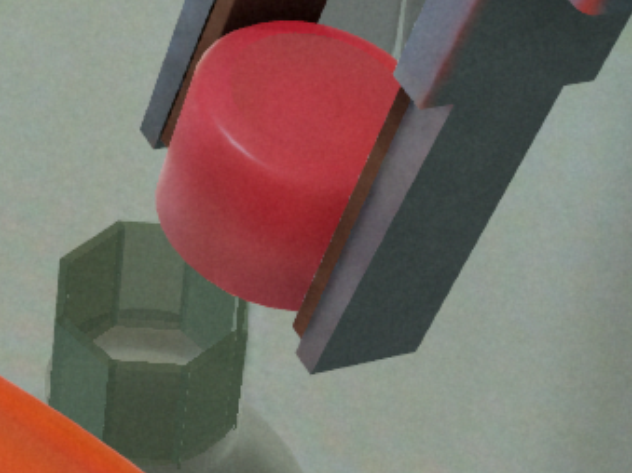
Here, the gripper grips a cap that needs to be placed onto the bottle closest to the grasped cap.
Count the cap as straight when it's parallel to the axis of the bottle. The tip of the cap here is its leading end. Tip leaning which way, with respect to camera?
Toward the camera.
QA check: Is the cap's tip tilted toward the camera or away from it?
The tip is tilted 6° toward the camera.
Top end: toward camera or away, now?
away
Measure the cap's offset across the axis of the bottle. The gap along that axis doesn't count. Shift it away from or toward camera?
Toward
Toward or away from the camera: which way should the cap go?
Toward the camera
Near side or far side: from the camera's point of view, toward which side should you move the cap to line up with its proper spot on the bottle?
Near side
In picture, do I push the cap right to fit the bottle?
No
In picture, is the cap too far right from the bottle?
Yes
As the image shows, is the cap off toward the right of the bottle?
Yes
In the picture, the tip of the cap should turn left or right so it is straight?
right
